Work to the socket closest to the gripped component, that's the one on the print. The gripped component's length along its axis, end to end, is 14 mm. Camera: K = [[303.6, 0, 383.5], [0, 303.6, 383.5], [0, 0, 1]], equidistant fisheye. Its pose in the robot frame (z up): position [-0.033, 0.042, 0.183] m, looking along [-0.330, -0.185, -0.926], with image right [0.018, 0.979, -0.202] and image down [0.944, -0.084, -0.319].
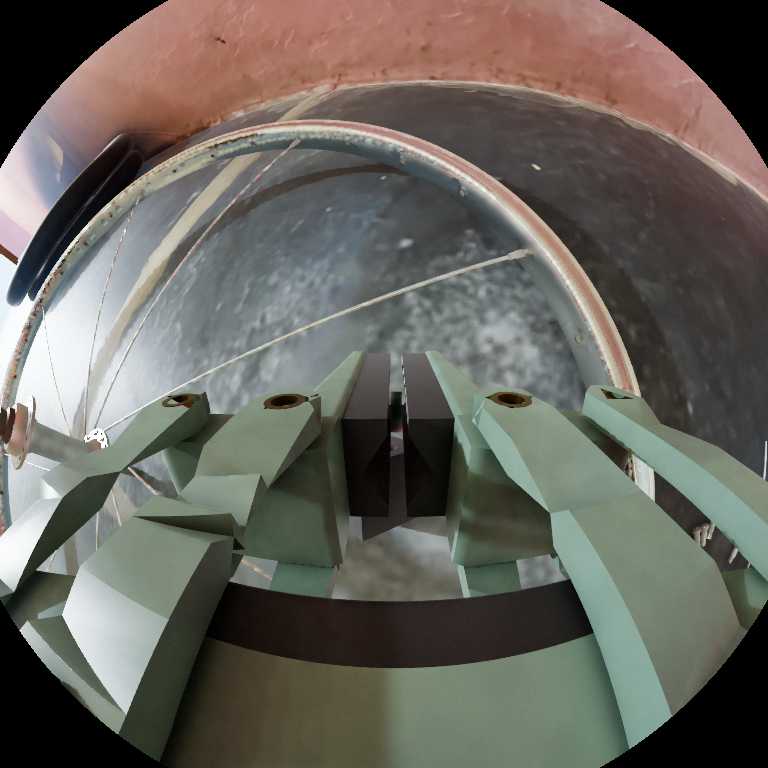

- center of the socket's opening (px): (387, 447)
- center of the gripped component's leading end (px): (396, 432)
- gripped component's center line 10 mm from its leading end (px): (396, 402)
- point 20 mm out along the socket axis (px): (386, 392)
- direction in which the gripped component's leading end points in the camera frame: [0.00, 1.00, -0.02]
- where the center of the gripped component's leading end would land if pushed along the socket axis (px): (396, 453)
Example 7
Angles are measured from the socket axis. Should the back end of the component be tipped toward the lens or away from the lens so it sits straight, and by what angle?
Toward the lens, 6.6°
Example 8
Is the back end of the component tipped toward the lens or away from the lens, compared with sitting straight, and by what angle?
Away from the lens, 6.6°
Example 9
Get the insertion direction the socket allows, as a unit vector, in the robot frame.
[0.91, -0.08, -0.41]
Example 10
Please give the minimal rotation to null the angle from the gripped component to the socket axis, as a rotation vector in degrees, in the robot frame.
[0, 7, 0]
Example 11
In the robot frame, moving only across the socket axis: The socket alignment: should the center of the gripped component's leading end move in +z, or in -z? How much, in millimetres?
-z, 5.6 mm
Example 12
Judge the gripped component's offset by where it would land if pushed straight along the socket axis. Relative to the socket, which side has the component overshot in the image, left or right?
Right
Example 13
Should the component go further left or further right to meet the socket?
left
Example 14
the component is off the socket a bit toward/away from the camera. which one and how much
toward, 6.8 mm
